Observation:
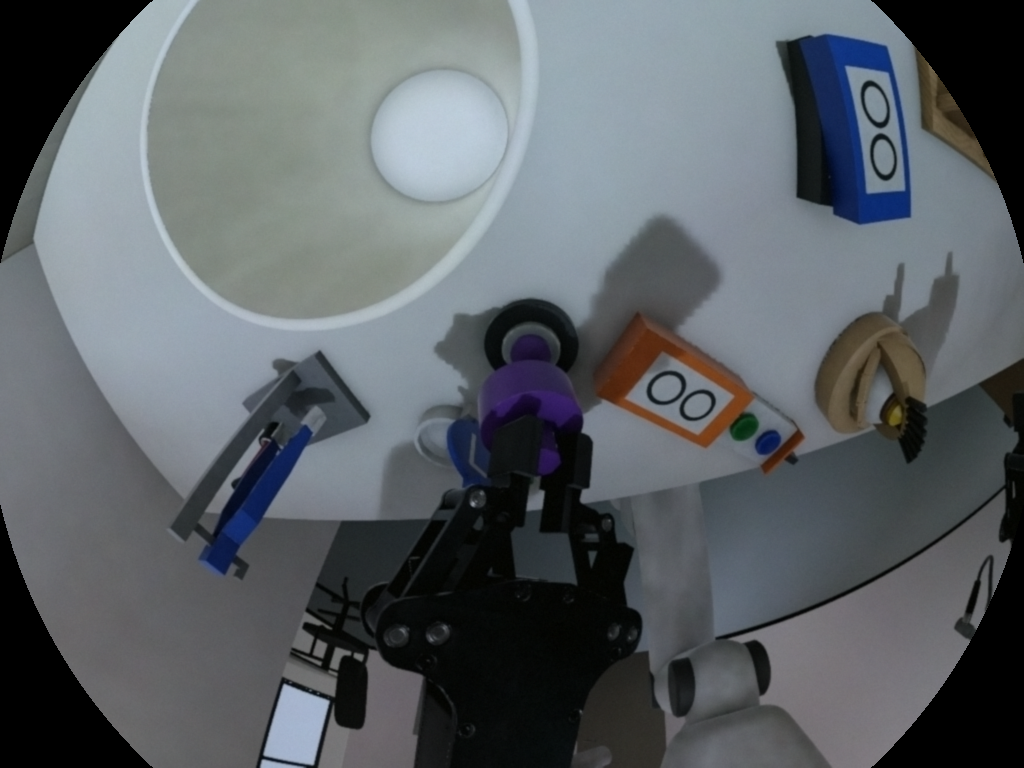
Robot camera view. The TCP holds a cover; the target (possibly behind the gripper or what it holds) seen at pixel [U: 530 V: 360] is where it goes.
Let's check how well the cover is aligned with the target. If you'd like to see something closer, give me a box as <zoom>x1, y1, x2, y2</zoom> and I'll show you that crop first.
<zoom>420, 290, 620, 490</zoom>
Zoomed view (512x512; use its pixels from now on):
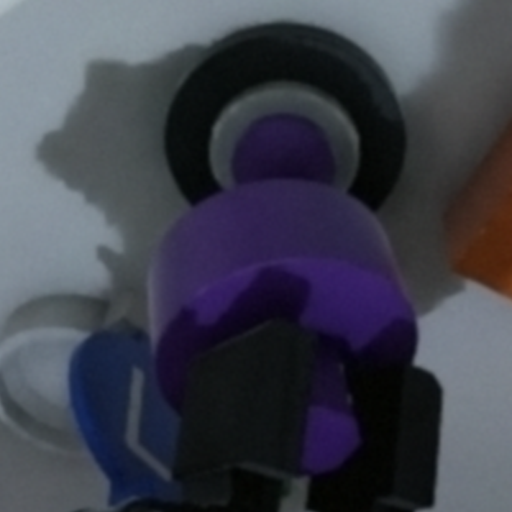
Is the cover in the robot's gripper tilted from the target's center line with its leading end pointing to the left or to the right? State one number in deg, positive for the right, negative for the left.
-11
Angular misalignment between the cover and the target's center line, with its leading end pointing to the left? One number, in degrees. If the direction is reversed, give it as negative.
11
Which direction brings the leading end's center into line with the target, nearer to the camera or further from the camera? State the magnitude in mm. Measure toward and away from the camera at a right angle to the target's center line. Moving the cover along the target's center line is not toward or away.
Further, 2 mm
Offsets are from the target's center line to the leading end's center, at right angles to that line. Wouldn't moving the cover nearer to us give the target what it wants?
No
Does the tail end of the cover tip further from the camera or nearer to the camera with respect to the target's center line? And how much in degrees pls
Further, 4°
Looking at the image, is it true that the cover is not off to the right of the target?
Yes
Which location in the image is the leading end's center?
(270, 278)
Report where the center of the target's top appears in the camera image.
(282, 179)
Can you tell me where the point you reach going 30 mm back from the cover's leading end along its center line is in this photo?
(302, 428)
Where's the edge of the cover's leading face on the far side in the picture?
(263, 362)
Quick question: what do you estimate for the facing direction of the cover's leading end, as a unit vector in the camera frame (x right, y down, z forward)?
[-0.11, -0.63, 0.77]
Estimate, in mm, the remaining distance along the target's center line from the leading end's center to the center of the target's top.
33 mm
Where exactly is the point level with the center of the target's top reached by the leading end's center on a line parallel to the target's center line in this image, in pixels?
(278, 169)
